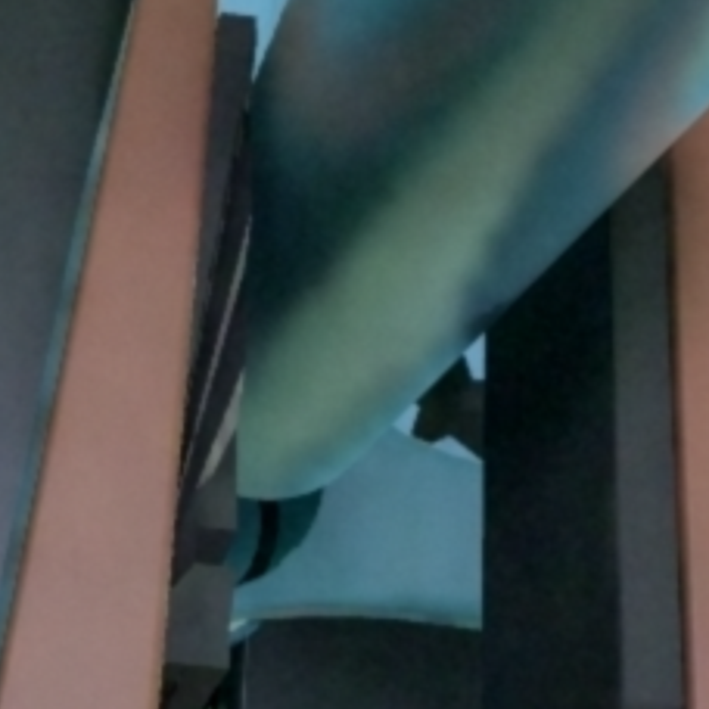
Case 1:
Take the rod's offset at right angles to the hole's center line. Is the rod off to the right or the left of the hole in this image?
The right
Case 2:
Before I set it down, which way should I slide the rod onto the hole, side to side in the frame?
Left
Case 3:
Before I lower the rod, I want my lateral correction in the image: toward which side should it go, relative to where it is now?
The left.
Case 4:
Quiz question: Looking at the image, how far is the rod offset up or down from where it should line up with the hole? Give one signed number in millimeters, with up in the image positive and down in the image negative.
+2 mm
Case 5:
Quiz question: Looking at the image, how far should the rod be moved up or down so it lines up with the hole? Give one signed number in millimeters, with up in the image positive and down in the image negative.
-2 mm
